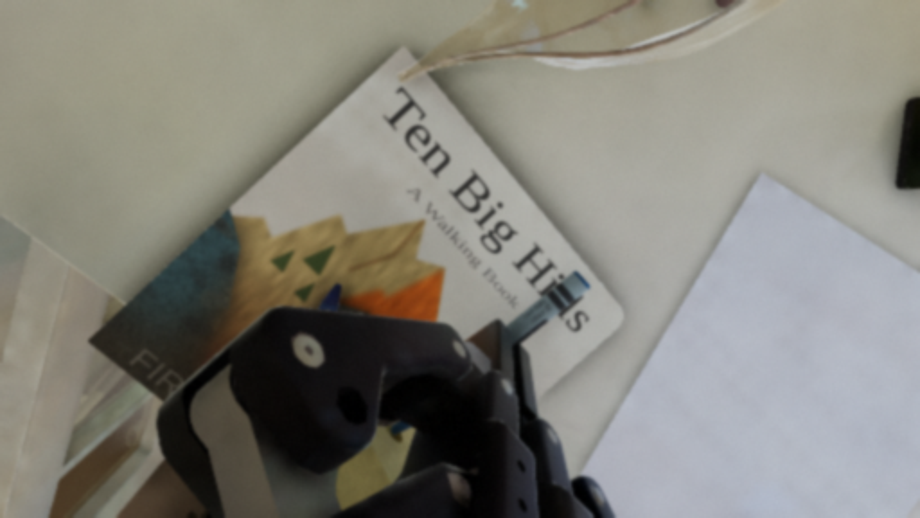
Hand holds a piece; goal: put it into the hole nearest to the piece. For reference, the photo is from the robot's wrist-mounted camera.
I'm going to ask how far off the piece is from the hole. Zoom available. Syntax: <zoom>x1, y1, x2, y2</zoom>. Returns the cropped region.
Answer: <zoom>280, 338, 460, 518</zoom>
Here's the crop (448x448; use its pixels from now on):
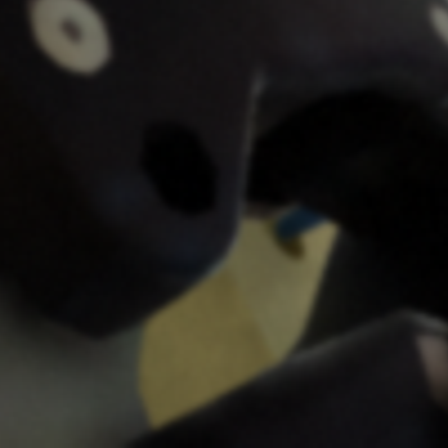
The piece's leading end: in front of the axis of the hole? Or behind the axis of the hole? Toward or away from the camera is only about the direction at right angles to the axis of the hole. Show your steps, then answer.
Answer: Leading end at [278, 234], hole at [282, 231]
Gap along the axis ≈ 1.5 mm
Pushed straight in, it lands at [270, 240]
Its miss has a component of 15.7 px toward the viewer
Scale that way ≈ 2.61 px/mm
Offset = 15.7 / 2.61 = 6.0 mm
Final answer: in front
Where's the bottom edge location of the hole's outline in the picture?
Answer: [302, 258]
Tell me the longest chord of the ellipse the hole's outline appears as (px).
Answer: 66
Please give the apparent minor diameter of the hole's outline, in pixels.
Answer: 25
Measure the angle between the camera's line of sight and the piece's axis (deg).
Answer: 64
